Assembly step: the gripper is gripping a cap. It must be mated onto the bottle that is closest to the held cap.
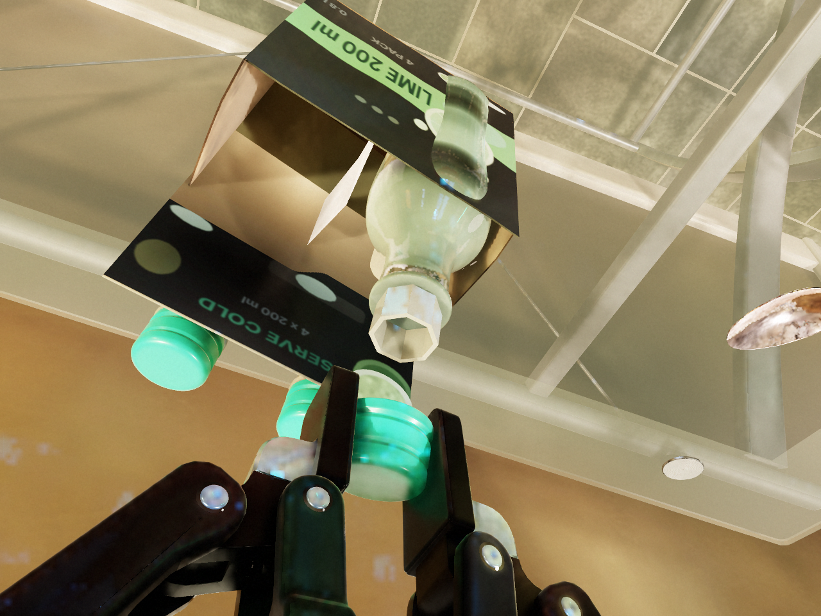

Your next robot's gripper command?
Tilt the cap's rear end 9 degrees toward the viewer, pivoting on its leading end. Move the cap 4.5 mm toward the viewer. Then guide it straight on.

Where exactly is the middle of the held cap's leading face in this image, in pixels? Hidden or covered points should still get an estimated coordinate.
[385, 422]

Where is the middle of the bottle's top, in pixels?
[403, 338]

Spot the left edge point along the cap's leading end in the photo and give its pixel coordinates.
[337, 412]

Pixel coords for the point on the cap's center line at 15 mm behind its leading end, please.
[374, 476]

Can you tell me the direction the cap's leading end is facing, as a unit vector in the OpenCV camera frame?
[0.15, -0.76, 0.63]

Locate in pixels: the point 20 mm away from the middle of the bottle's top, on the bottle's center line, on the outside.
[393, 390]

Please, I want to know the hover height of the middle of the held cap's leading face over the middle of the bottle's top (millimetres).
27.3 mm

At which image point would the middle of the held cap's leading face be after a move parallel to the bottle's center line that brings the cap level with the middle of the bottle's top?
[400, 349]
